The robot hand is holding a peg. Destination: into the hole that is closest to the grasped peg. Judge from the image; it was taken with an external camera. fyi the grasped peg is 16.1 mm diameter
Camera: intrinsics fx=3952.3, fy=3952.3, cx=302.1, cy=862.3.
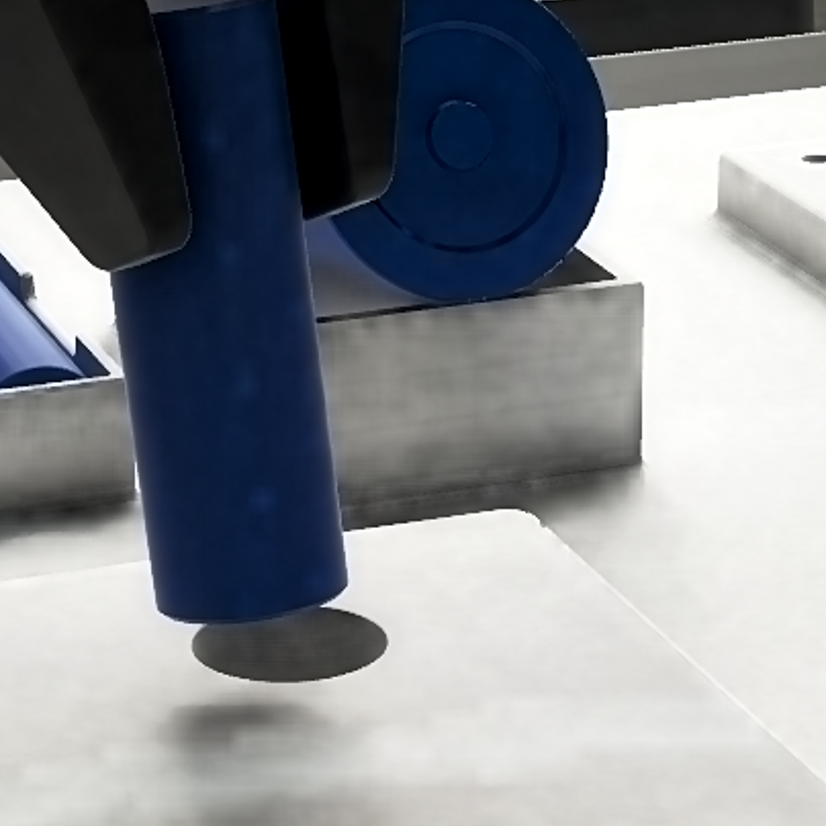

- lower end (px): (253, 599)
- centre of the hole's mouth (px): (289, 641)
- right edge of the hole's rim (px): (387, 639)
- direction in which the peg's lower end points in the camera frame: [0.13, 0.94, 0.30]
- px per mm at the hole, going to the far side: 4.5
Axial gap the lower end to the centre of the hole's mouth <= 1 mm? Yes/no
no
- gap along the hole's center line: 8.5 mm
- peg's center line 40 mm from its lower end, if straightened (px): (239, 126)
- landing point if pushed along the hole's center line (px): (255, 693)
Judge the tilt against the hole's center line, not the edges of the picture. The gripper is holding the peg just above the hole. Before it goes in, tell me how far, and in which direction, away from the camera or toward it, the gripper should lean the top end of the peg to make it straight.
8 degrees, toward the camera
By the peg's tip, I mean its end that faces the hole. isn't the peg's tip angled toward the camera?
yes
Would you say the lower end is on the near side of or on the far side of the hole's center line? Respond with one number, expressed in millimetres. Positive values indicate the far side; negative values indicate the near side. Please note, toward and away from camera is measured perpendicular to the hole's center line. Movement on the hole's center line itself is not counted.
-11.0
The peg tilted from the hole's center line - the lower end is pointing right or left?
right
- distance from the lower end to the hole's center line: 11.3 mm
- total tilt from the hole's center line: 10°
